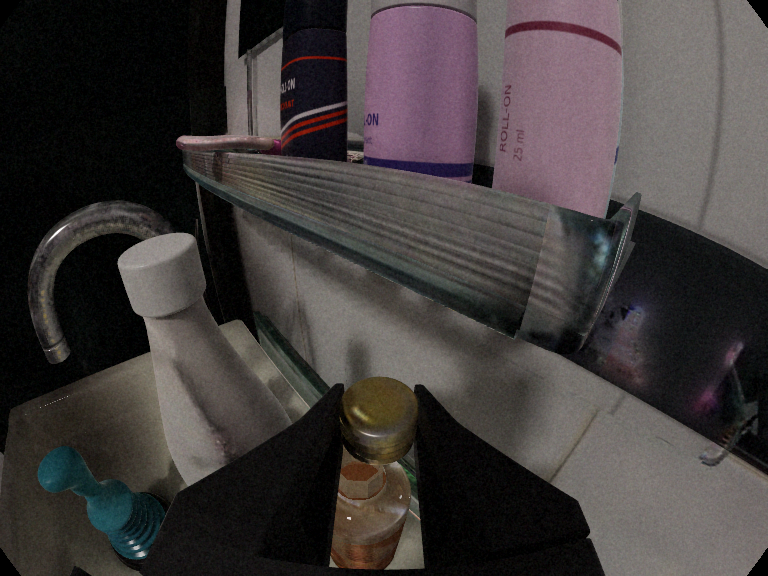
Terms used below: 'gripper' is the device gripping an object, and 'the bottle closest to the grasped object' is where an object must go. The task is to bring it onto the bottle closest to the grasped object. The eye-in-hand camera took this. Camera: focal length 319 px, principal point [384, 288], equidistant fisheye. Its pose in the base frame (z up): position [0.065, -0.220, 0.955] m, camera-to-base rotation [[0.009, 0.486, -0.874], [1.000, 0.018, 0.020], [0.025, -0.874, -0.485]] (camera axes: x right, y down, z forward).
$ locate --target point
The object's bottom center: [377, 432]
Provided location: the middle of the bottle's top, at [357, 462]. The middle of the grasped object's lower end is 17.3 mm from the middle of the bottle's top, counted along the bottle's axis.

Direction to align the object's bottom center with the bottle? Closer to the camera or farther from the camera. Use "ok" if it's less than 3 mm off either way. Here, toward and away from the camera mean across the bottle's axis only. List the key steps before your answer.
Bottom at [377, 432], bottle at [357, 462]
Gap along the axis ≈ 17.3 mm
Pushed straight on, it lands at [377, 456]
Its miss has a component of 5.0 px farther from the camera
Scale that way ≈ 2.11 px/mm
Offset = 5.0 / 2.11 = 2.4 mm
Answer: ok
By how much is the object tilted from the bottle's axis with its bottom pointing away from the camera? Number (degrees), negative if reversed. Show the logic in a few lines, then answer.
If it were straight, the object would be seen about 35° from end-on
It's seen about 30° from end-on
Its rear end leans 35 - 30 = 5° closer to the camera, so its bottom points farther from the camera
Answer: 5
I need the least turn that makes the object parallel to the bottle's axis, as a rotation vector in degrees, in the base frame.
[1, -5, 0]
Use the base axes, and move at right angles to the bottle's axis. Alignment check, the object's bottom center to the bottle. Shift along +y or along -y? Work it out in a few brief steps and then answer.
Move right ≈ -7.7 mm, along [-0.04, 1.00, 0.00]
Move farther from the camera ≈ -2.4 mm, along [-1.00, -0.04, 0.00]
y: -7.7 × 1.0 + -2.4 × -0.04 = -7.6 mm
Answer: -y
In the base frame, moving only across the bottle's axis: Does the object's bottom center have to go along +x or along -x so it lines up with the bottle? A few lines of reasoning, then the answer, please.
Move right ≈ -7.7 mm, along [-0.04, 1.00, 0.00]
Move farther from the camera ≈ -2.4 mm, along [-1.00, -0.04, 0.00]
x: -7.7 × -0.04 + -2.4 × -1.0 = 2.7 mm
Answer: +x
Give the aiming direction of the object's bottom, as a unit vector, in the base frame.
[-0.08, -0.01, -1.00]
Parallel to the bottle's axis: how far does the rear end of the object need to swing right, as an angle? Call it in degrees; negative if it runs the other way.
0
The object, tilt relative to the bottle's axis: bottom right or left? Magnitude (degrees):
0 degrees
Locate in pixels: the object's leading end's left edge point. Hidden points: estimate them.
[340, 432]
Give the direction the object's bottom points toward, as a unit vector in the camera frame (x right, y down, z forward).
[-0.04, 0.83, 0.55]
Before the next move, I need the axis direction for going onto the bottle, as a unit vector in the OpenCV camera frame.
[-0.03, 0.87, 0.49]
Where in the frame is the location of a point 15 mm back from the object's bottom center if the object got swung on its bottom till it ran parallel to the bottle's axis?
[378, 406]
